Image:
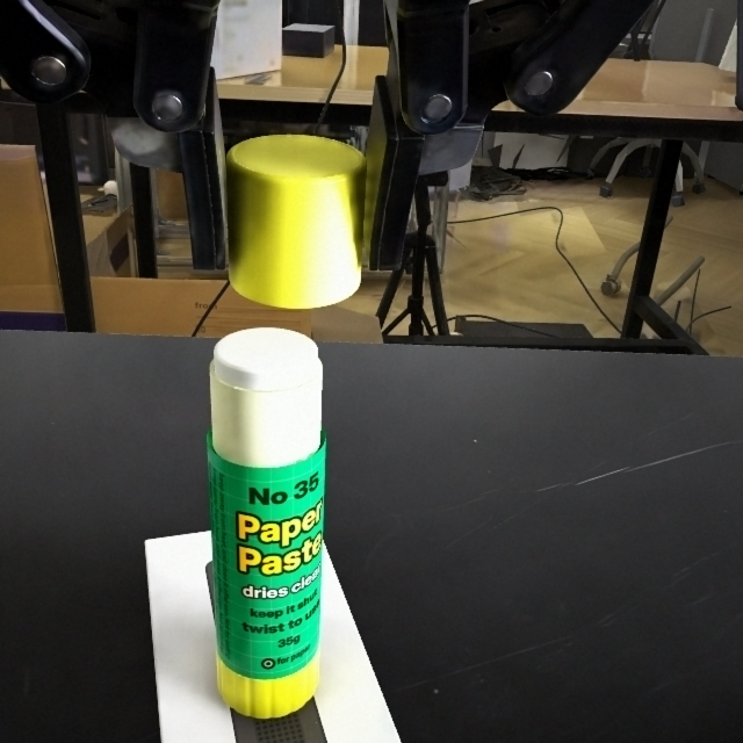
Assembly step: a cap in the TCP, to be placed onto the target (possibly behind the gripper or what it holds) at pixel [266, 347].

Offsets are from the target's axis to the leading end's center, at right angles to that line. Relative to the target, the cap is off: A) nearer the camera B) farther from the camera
B
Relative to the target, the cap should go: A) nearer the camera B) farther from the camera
A
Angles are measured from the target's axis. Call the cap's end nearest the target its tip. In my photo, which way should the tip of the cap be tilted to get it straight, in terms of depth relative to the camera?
Toward the camera
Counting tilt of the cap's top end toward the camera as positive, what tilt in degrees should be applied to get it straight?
-7°
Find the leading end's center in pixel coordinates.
(295, 277)
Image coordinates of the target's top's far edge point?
(267, 326)
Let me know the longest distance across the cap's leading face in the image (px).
131 px
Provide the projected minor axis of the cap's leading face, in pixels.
59 px
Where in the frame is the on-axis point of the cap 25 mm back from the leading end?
(296, 173)
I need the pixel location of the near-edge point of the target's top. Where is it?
(265, 371)
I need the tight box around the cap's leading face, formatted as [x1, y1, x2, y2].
[229, 249, 360, 309]
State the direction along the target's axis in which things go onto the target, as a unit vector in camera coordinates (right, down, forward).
[-0.05, 0.89, 0.45]
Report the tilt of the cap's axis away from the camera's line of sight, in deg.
63 degrees
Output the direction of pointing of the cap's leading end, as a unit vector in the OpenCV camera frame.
[-0.07, 0.83, 0.55]
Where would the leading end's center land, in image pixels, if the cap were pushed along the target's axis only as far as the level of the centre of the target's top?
(294, 344)
